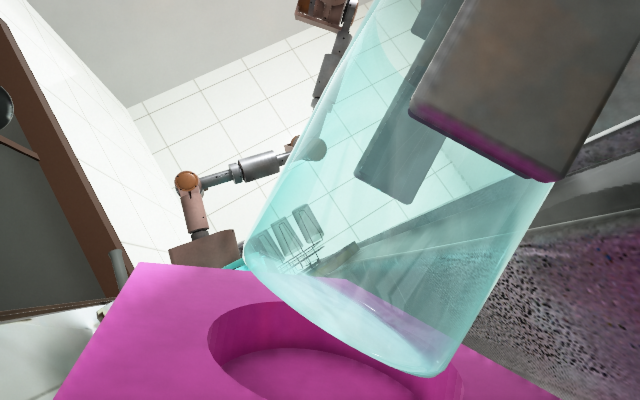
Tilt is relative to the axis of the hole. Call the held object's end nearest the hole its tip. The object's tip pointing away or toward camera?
toward
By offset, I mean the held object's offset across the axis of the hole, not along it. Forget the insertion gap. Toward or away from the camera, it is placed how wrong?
Too much toward the camera
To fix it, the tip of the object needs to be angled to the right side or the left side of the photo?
It needs to be angled to the right side.
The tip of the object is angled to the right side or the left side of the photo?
It is angled to the left side.
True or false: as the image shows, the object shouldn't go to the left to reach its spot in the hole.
True
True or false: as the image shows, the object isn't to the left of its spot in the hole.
False
